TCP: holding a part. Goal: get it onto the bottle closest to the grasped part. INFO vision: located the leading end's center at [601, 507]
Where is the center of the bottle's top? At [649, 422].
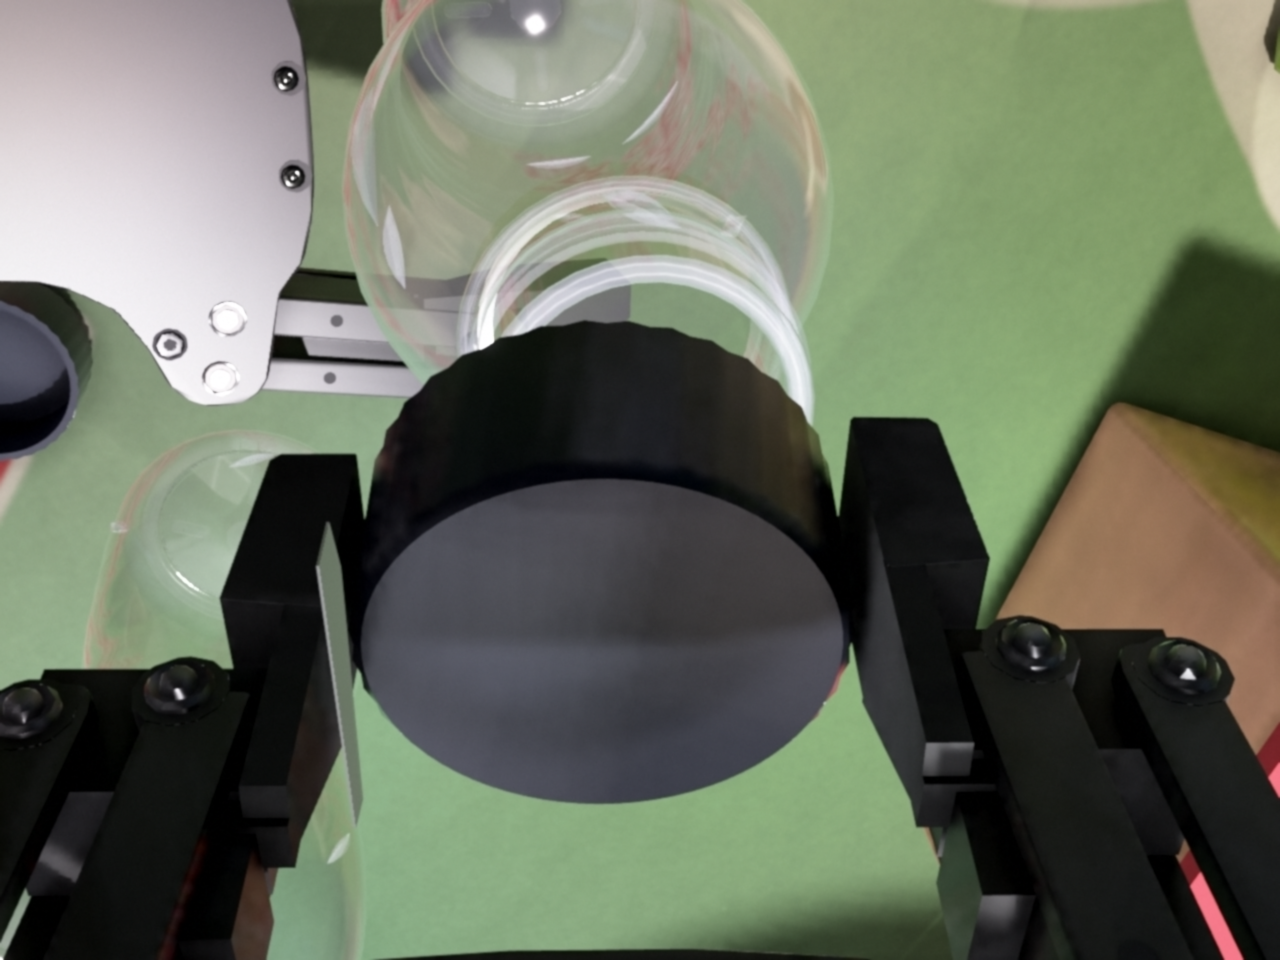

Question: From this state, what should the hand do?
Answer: Tilt the part's back end 8 degrees to the right and 12 degrees toward the viewer, pivoting on its leading end. Move the part 6.2 mm to the right and 1.4 mm away from the viewer. Then guide it straight on.
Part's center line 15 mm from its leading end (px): [602, 632]
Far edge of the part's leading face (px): [648, 656]
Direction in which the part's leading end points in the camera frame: [-0.02, -0.66, 0.75]

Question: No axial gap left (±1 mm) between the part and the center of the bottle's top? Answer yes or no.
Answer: No
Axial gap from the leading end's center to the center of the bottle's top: 16.2 mm
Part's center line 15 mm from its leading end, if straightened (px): [621, 599]
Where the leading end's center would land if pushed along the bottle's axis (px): [584, 425]
